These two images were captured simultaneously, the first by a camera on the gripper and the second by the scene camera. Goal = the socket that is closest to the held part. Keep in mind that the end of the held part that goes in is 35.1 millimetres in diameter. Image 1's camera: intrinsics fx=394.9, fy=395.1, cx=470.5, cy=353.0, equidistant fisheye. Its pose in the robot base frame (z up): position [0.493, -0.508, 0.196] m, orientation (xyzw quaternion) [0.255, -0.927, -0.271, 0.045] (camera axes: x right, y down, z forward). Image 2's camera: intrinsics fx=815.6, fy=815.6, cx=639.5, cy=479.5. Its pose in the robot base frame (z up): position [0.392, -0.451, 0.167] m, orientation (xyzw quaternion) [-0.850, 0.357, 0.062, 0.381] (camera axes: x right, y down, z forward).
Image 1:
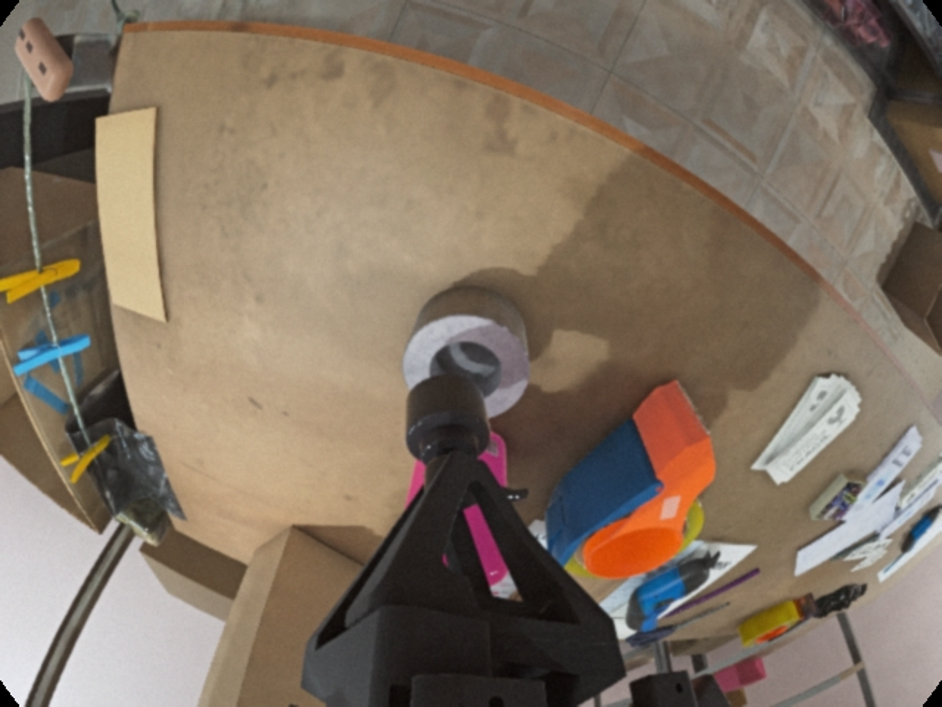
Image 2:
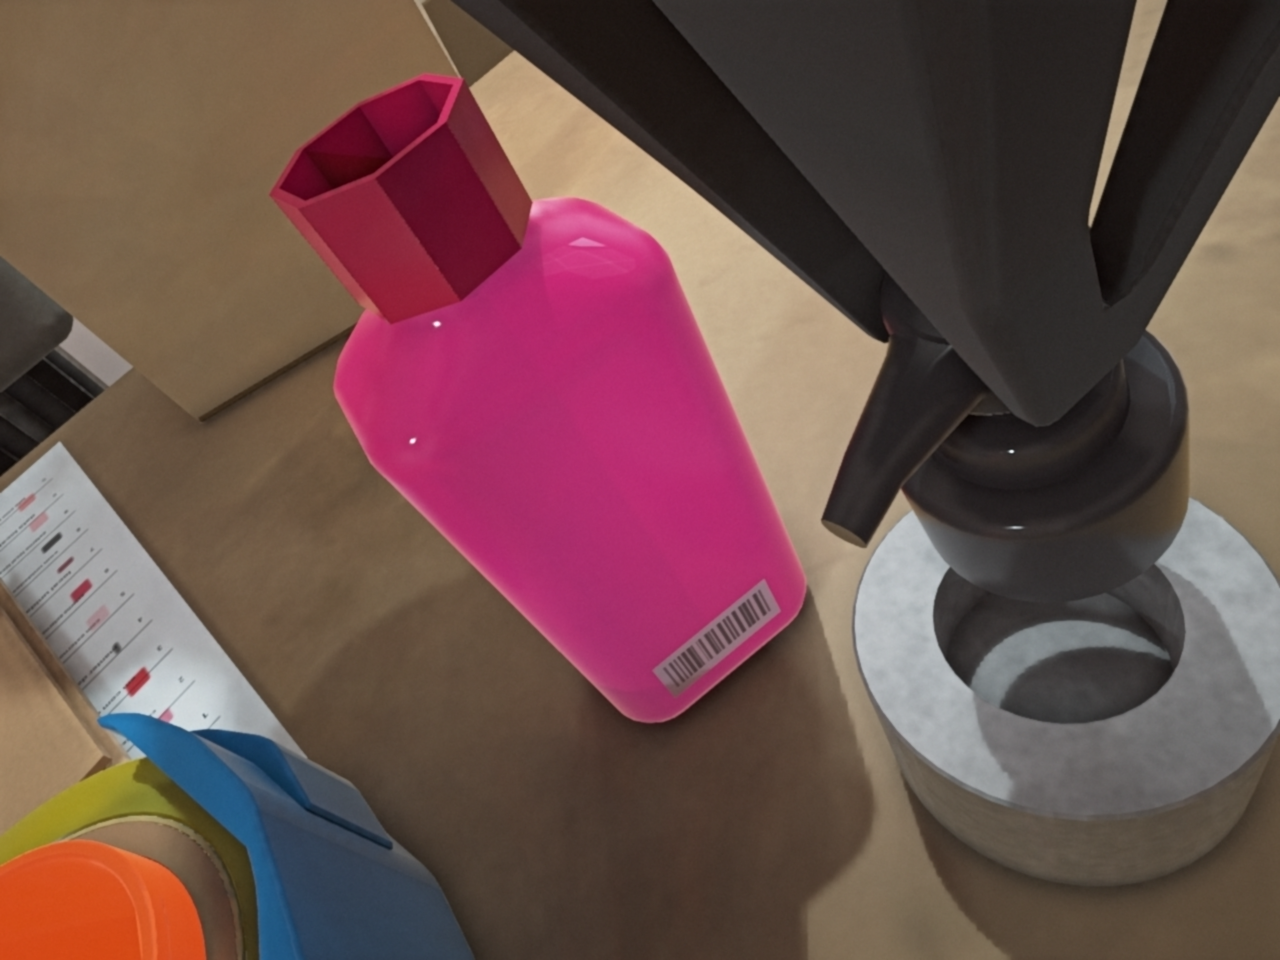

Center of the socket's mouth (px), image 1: (465, 373)
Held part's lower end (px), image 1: (445, 405)
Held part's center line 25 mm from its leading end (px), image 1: (449, 447)
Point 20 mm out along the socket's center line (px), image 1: (462, 398)
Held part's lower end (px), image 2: (1044, 488)
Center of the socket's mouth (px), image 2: (1050, 615)
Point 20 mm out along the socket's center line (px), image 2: (1047, 547)
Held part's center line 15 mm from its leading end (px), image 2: (1029, 436)
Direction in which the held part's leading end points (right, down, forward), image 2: [0.50, 0.47, 0.73]
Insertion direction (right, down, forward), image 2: [0.38, 0.60, 0.70]
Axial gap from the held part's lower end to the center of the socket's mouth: 24.0 mm
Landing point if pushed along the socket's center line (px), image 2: (1048, 574)
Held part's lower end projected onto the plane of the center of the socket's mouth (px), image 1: (450, 374)
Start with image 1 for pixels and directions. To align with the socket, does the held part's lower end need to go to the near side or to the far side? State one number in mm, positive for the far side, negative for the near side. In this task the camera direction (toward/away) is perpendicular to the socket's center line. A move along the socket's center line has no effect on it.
-2.1
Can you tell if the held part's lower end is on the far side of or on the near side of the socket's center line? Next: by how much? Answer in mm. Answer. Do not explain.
Far side, 2.1 mm
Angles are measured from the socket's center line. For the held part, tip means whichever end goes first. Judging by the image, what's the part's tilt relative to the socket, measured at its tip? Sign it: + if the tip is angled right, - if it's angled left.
-10°
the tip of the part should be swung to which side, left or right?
right
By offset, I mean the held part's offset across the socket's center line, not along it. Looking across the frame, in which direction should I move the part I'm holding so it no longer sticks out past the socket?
To the right.
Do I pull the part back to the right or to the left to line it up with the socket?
right
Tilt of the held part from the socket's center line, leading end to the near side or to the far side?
Near side
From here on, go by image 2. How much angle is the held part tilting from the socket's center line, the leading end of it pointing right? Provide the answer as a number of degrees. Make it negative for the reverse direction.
+6
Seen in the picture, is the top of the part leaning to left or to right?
left
